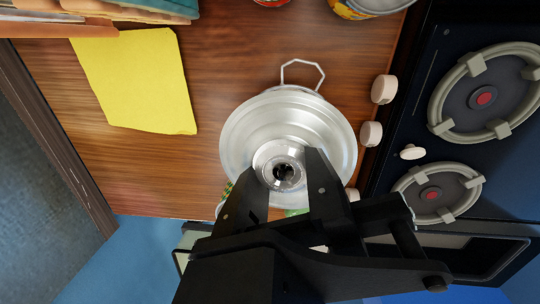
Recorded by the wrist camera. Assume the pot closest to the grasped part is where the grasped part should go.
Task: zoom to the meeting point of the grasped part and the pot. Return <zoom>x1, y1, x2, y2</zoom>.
<zoom>110, 0, 400, 290</zoom>
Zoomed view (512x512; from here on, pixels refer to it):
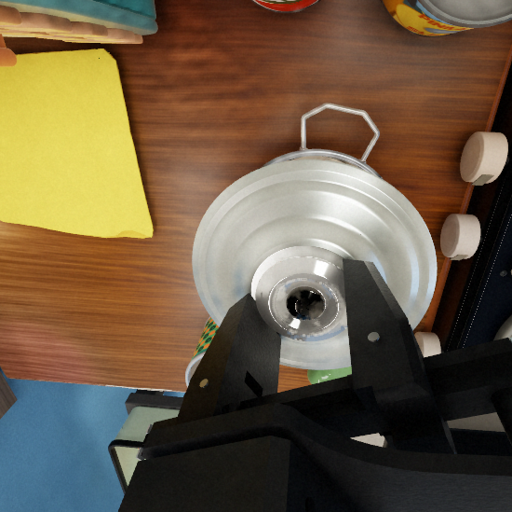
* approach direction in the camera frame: [0.08, -0.50, 0.86]
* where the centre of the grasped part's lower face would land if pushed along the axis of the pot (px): (309, 214)
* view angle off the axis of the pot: 25.4°

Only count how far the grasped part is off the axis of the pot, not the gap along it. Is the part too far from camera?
No

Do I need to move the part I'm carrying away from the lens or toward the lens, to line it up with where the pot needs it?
I need to move it away from the lens.
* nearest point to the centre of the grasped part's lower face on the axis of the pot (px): (312, 311)
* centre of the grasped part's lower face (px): (308, 280)
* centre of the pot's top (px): (312, 238)
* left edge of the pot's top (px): (227, 238)

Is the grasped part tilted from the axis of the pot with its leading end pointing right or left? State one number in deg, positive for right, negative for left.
3.7

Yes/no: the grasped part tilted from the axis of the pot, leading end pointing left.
no
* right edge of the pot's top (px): (401, 238)
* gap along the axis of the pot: 69 mm
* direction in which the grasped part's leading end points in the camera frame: [0.14, -0.50, 0.85]
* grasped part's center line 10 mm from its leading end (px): (306, 295)
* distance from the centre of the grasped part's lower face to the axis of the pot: 15 mm
